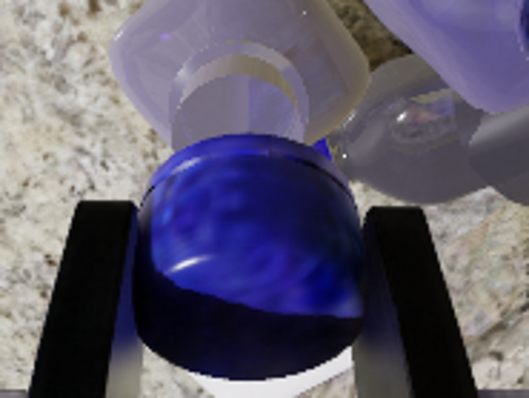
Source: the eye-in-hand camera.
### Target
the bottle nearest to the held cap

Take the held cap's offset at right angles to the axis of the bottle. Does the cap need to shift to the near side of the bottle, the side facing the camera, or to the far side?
far
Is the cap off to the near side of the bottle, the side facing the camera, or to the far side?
near
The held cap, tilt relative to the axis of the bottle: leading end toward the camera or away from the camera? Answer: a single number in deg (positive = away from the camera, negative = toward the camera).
-15
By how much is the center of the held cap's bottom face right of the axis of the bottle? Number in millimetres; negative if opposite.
1.6
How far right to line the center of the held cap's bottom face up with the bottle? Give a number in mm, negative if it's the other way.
-1.6
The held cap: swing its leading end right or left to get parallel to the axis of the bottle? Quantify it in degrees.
0 degrees
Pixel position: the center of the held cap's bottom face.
(247, 219)
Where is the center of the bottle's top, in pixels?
(237, 138)
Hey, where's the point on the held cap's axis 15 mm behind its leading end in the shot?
(248, 304)
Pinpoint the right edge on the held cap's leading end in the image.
(355, 218)
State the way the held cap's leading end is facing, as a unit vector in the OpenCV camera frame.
[-0.03, -0.59, 0.81]
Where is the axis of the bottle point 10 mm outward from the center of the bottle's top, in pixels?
(237, 160)
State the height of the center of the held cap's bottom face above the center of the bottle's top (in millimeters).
34.5 mm
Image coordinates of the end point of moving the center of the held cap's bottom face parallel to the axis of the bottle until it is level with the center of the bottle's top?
(245, 130)
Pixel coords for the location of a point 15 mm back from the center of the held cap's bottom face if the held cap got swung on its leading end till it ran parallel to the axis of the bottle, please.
(249, 282)
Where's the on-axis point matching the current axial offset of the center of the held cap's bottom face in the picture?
(236, 231)
